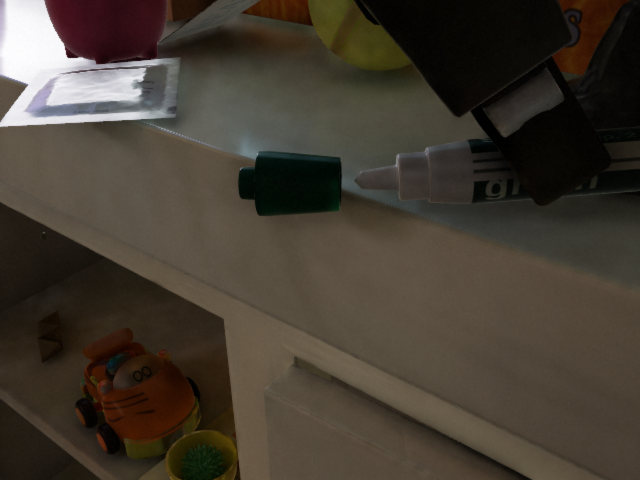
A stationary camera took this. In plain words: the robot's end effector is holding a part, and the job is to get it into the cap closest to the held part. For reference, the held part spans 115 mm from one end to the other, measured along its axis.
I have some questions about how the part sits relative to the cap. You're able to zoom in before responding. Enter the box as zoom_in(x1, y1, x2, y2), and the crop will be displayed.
zoom_in(320, 120, 480, 280)
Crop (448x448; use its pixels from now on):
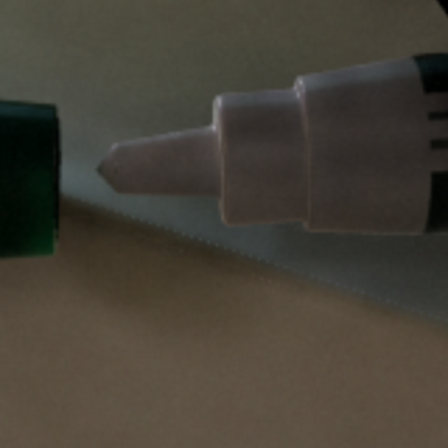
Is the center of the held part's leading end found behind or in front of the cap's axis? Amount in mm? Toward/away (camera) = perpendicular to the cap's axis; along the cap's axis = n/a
Hard to tell from this view: somewhere between 13 mm in front and 13 mm behind. A closer look or another angle would help.
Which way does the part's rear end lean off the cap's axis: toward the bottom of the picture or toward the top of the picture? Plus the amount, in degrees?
Up, 5.1 degrees
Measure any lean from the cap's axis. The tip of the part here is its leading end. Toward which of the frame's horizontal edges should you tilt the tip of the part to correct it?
Toward the top edge
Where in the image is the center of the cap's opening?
(57, 180)
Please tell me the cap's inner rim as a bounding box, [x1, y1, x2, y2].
[53, 114, 60, 245]
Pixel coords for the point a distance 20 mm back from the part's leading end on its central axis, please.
(300, 154)
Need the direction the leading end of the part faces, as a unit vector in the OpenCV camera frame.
[-1.00, 0.07, 0.05]
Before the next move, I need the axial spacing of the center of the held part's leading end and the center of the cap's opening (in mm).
4 mm
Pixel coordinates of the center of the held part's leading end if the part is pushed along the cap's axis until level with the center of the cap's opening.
(55, 169)
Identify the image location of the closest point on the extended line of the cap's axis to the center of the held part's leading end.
(96, 181)
